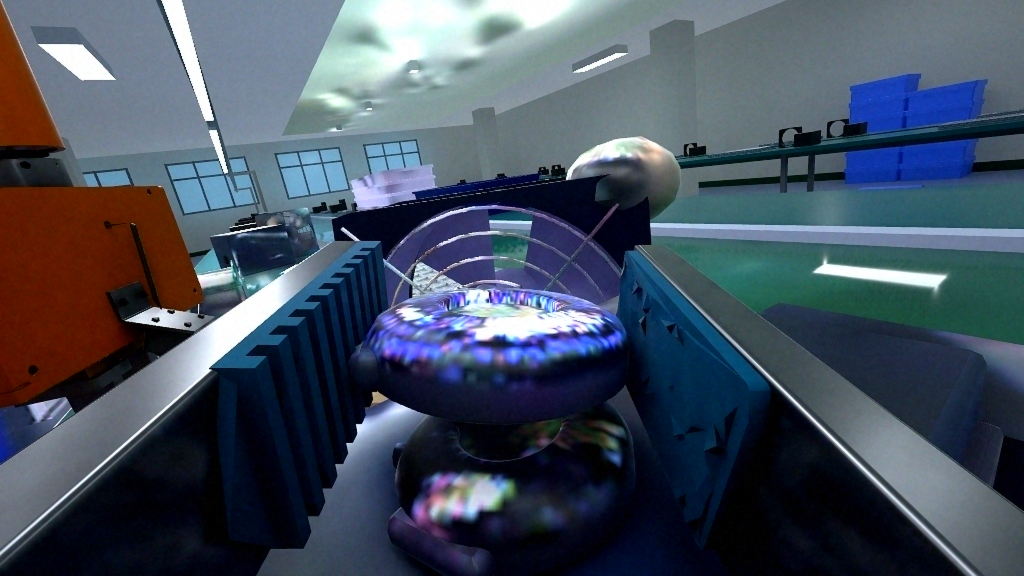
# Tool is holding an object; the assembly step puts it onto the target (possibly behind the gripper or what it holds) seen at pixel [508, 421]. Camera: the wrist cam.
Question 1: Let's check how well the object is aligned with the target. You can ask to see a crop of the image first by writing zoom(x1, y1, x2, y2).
zoom(290, 156, 710, 576)
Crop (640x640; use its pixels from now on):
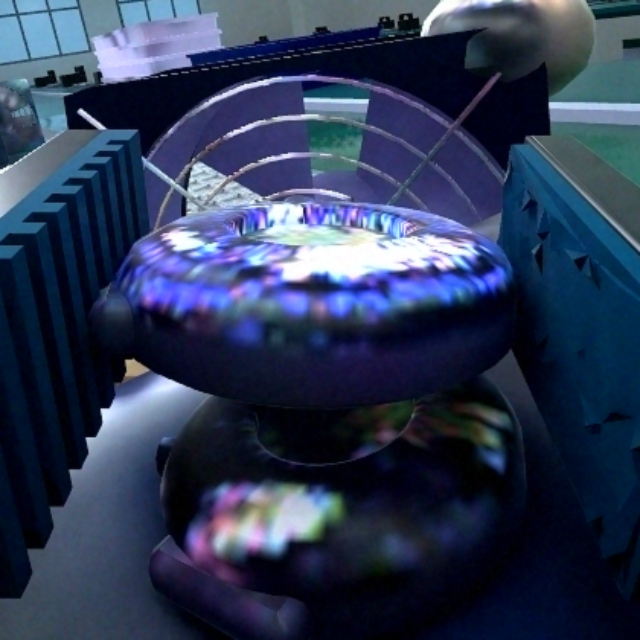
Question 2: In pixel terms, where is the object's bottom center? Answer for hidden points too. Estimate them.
x=318, y=321
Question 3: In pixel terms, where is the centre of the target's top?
x=333, y=404
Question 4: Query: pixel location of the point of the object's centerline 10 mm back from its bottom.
x=319, y=239
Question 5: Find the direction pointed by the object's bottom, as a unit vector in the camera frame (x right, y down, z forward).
[-0.02, 0.98, 0.18]
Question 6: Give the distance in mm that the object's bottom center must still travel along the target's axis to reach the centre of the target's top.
11.8 mm
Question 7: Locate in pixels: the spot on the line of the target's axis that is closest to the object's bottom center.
x=318, y=319
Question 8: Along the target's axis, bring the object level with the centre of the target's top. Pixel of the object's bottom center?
x=333, y=406
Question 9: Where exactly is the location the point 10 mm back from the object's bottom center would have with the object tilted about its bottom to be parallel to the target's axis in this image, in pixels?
x=304, y=243
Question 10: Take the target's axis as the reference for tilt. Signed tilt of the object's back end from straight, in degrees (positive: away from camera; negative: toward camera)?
+5°
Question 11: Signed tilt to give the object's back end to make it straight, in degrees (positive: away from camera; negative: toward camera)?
-5°
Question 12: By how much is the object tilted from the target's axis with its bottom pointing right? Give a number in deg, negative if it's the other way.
-11
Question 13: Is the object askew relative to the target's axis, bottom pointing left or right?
Left
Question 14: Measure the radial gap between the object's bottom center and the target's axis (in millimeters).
0.4
